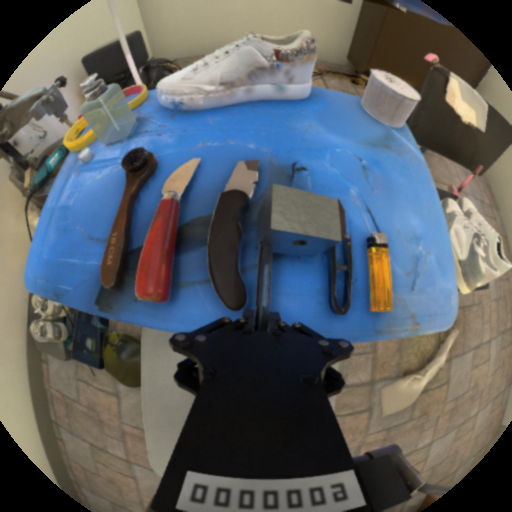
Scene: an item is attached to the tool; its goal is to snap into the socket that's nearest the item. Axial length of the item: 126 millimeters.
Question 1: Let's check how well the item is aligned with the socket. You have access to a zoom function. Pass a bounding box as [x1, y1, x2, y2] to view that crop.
[190, 180, 320, 310]
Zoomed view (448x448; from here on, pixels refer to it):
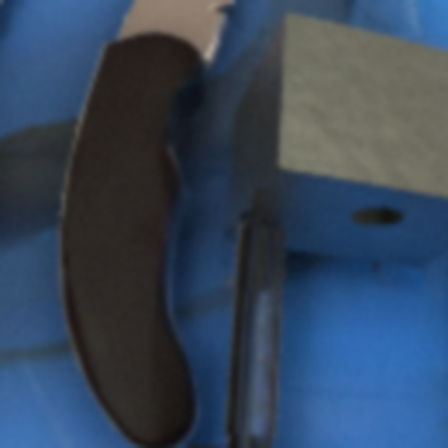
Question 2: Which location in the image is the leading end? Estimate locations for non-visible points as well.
(262, 224)
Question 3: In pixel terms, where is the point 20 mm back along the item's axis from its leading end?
(256, 307)
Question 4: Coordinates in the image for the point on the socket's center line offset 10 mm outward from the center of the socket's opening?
(377, 259)
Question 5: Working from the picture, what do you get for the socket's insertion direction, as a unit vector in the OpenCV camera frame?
[0.07, -0.96, 0.28]
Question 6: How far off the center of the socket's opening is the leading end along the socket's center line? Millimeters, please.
1.3 mm
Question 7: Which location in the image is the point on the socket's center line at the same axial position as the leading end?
(377, 222)
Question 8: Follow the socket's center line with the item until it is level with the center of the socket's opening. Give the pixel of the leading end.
(262, 219)
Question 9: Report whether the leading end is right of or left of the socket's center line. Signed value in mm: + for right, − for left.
-26.7
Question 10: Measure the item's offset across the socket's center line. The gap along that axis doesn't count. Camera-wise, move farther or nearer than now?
Nearer
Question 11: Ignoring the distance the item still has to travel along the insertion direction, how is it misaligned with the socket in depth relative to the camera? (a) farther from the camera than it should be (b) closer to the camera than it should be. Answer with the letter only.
a
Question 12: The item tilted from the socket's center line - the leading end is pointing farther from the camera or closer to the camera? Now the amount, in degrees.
0°
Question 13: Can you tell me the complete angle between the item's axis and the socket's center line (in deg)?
0
